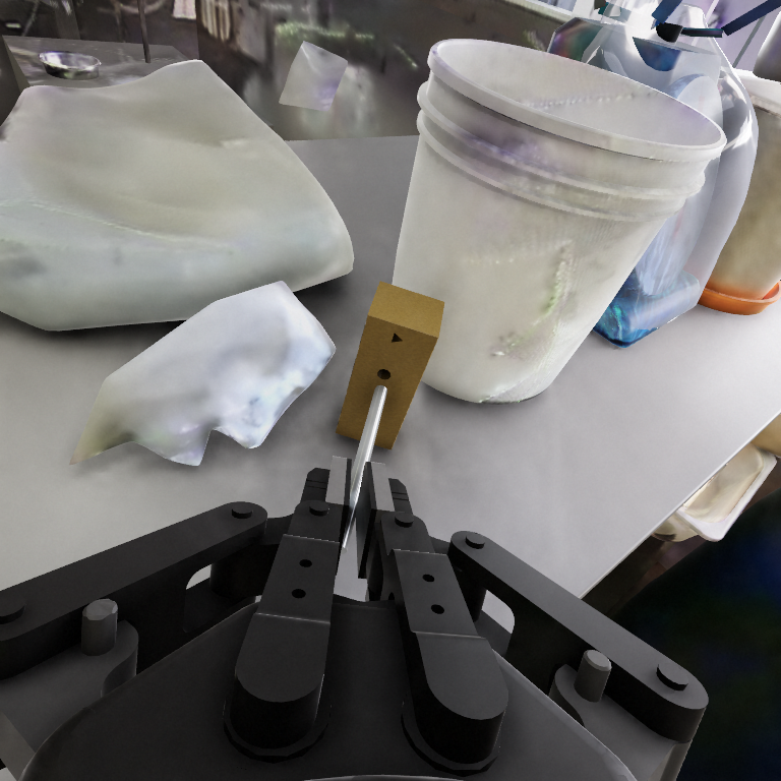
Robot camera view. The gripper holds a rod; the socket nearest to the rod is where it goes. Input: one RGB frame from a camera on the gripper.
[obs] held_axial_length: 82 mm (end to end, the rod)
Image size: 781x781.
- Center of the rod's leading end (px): [381, 389]
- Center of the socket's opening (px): [384, 374]
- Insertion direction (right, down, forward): [0.17, -0.67, 0.72]
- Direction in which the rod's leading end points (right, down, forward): [0.16, -0.65, 0.74]
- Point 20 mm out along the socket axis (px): [375, 404]
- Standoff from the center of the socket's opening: 5.7 mm
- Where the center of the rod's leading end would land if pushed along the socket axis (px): [383, 381]
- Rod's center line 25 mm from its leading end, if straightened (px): [370, 429]
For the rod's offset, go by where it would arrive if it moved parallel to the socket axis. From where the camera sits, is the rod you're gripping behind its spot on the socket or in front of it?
Behind
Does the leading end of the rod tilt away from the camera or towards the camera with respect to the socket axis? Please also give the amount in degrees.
2° away
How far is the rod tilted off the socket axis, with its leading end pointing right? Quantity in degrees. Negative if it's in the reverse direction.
0
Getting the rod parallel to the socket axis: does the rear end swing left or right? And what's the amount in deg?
0°
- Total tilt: 2°
